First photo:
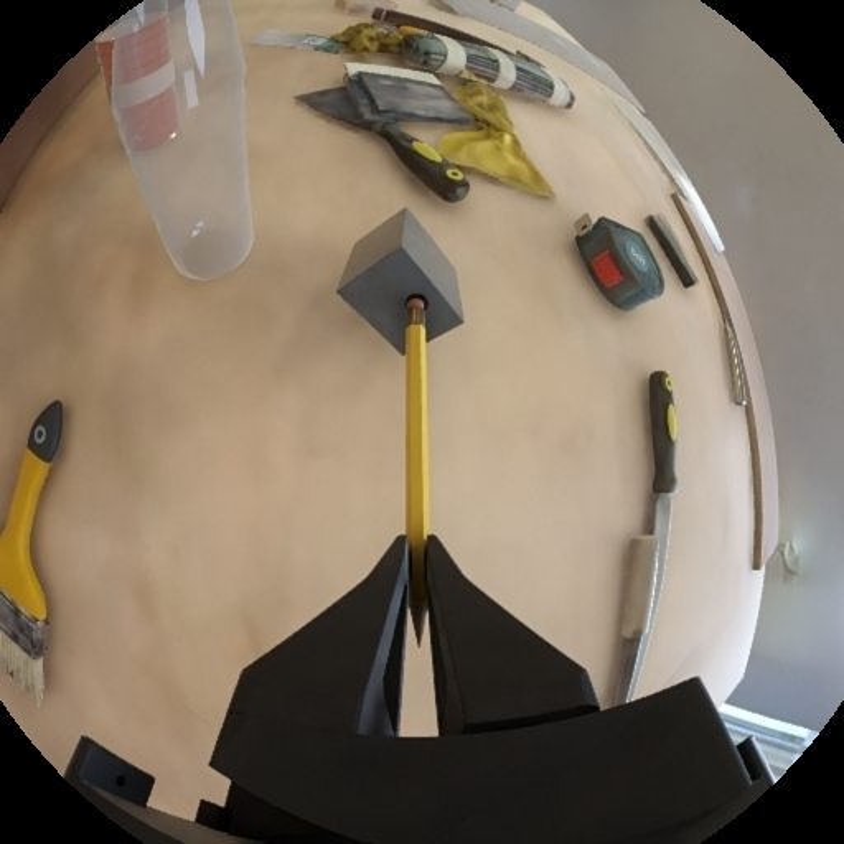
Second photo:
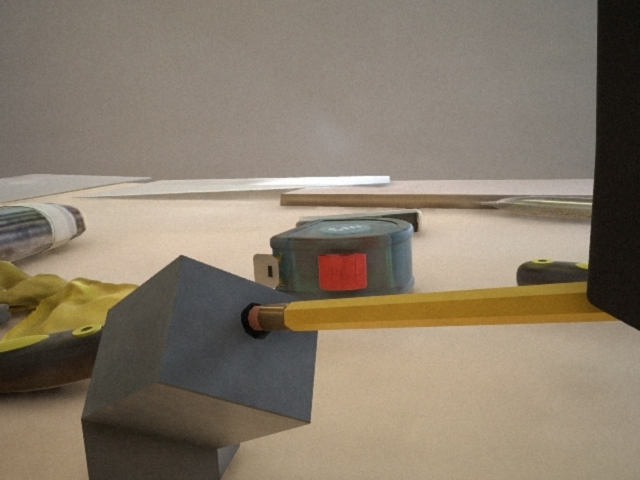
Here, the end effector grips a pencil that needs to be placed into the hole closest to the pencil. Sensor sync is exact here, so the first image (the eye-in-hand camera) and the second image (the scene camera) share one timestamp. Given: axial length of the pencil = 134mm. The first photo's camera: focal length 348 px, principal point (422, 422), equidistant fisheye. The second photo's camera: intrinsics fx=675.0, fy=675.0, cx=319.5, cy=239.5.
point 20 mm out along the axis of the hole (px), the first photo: (416, 331)
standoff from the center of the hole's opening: 1 mm
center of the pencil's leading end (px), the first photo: (415, 303)
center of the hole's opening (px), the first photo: (416, 303)
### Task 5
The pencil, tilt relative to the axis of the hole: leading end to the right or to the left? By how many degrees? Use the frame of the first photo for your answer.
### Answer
left, 1°
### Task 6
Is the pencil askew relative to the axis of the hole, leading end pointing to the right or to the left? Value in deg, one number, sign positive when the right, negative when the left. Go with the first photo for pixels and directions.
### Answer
-1
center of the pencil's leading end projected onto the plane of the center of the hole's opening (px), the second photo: (254, 319)
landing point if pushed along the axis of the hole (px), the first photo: (415, 301)
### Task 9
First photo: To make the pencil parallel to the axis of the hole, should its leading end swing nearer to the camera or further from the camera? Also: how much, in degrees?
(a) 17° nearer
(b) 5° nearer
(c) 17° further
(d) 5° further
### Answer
c
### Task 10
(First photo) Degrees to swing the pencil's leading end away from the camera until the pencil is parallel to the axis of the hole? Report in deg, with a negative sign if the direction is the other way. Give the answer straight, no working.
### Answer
17
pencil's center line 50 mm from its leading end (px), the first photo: (416, 409)
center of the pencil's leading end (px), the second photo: (256, 318)
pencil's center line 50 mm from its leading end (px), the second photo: (404, 311)
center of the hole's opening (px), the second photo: (257, 321)
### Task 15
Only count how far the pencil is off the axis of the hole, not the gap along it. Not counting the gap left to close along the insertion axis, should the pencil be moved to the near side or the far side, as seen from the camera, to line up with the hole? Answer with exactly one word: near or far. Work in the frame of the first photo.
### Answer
far
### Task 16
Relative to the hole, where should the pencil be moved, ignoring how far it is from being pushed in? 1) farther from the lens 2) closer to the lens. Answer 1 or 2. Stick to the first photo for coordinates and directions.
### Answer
1
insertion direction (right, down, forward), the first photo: [0.00, -0.79, 0.61]
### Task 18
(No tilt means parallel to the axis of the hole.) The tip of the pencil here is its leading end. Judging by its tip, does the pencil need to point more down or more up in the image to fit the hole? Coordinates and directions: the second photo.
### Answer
down
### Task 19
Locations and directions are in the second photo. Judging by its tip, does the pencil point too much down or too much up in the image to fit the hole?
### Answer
up
